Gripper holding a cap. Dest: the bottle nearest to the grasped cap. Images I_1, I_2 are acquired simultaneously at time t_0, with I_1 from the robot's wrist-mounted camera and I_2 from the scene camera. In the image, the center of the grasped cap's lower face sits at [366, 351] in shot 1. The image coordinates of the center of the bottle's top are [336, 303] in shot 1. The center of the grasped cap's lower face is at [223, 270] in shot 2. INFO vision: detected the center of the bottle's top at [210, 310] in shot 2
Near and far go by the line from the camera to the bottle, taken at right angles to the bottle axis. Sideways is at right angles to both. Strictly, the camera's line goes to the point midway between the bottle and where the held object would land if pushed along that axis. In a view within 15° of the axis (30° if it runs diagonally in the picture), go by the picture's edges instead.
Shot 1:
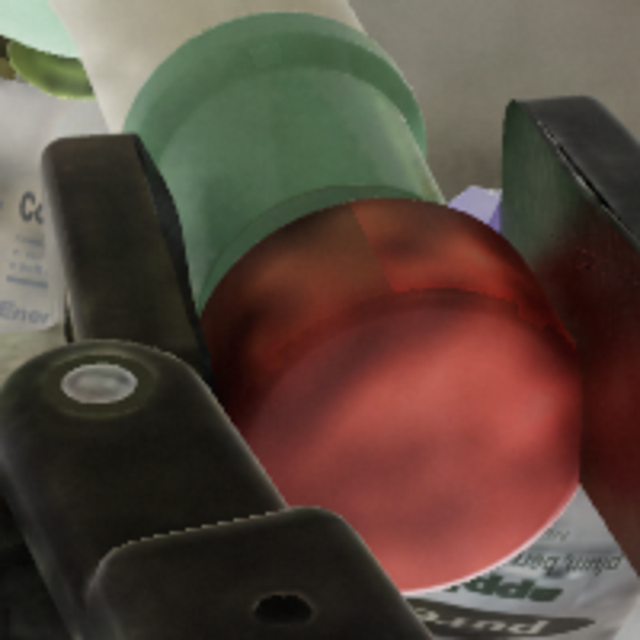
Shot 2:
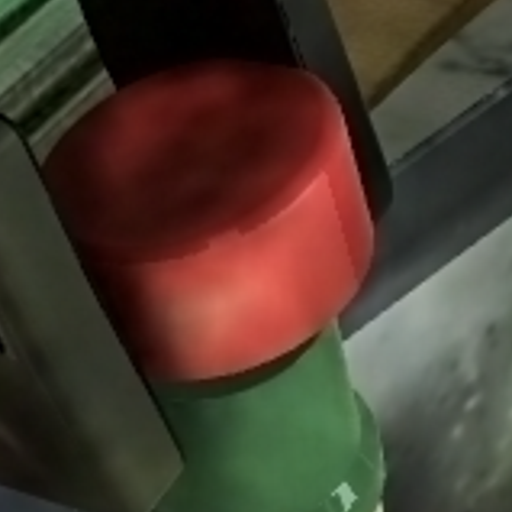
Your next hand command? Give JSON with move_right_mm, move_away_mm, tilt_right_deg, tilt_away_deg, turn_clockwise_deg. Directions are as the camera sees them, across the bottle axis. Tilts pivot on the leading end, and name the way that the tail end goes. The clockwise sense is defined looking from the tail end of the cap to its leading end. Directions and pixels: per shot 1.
{"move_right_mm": -0.6, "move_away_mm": -1.9, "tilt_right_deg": -1, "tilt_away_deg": 5, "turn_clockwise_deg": 0}
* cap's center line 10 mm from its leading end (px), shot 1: [402, 426]
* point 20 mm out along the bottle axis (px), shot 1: [410, 474]
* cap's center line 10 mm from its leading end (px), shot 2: [190, 178]
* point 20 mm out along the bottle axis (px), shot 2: [160, 127]
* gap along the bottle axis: 0.42 cm
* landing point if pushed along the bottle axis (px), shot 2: [232, 306]
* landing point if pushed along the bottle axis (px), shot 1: [352, 318]
